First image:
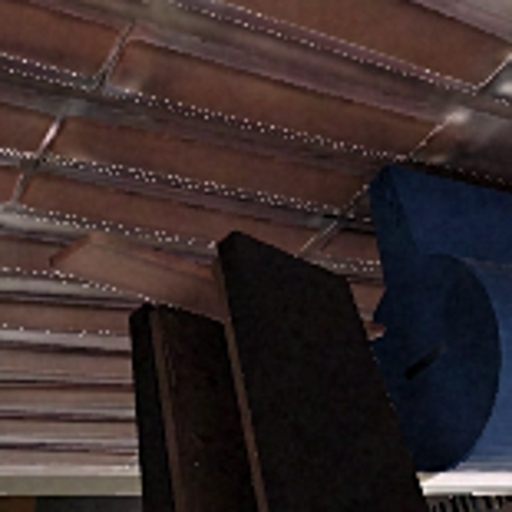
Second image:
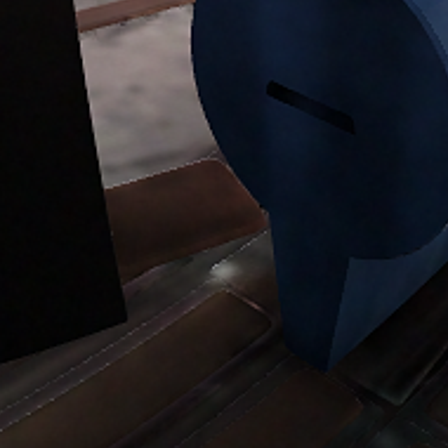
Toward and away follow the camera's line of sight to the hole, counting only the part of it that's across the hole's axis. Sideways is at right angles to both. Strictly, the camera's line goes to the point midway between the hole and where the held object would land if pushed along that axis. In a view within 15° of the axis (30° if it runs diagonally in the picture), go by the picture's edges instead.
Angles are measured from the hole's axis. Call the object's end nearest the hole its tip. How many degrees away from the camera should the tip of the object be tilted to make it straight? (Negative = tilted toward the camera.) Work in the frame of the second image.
11°
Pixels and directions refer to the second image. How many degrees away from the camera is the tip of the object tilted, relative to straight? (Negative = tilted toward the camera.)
-11°
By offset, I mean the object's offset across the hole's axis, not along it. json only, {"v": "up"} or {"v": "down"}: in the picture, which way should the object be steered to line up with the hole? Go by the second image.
{"v": "up"}
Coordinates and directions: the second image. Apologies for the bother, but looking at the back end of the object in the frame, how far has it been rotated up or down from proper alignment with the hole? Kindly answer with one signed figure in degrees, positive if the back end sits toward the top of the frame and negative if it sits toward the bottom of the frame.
+12°
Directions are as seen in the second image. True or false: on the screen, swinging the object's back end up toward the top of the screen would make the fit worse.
True
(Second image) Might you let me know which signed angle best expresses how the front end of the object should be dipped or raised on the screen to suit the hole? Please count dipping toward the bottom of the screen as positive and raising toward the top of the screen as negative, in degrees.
-12°
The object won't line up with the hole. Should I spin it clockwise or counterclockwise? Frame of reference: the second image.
Spin it 5° counterclockwise.
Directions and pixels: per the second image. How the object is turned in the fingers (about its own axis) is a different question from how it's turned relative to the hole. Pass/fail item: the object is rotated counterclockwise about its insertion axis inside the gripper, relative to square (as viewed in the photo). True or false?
False
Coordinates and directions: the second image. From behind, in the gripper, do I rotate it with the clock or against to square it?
against
